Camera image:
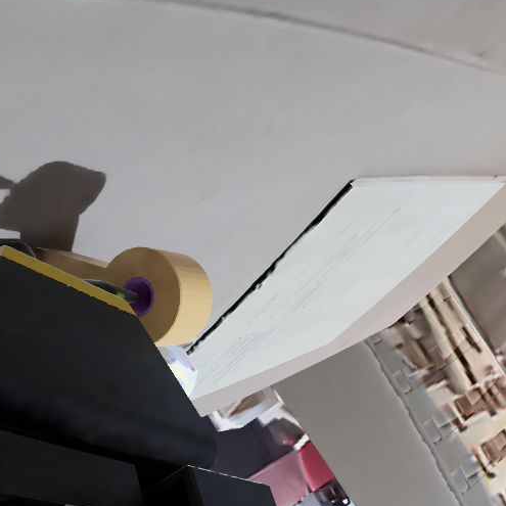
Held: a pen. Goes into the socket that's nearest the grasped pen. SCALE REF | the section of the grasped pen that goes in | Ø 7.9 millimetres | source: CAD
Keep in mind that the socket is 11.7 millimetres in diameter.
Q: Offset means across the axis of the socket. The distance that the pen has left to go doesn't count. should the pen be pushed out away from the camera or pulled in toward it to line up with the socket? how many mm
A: pushed out away from the camera, 3.7 mm
